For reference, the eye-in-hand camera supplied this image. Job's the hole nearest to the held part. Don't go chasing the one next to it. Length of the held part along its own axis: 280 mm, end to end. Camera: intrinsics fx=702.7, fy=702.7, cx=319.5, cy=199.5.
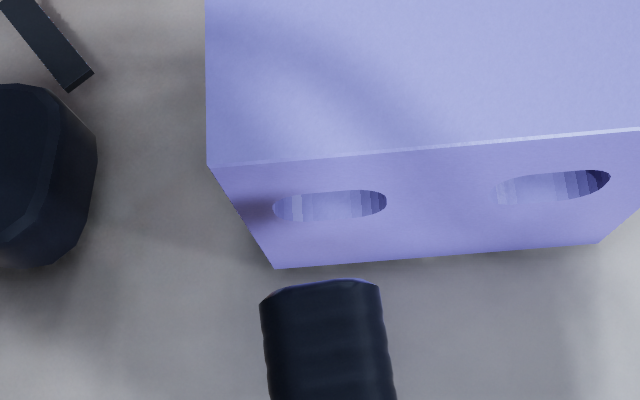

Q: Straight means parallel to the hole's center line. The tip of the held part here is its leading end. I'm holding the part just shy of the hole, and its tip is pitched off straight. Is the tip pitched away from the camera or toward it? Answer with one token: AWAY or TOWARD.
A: AWAY
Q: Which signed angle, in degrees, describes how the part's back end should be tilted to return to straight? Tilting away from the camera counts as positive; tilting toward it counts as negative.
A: +4°
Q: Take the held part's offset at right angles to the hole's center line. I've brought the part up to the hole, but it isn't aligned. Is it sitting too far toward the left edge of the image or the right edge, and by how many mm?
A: The left edge, 4.4 mm
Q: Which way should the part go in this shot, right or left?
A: It should go right.
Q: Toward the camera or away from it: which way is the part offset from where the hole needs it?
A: Toward
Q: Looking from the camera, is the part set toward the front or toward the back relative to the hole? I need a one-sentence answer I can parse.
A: It is set toward the front.
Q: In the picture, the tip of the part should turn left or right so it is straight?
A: right
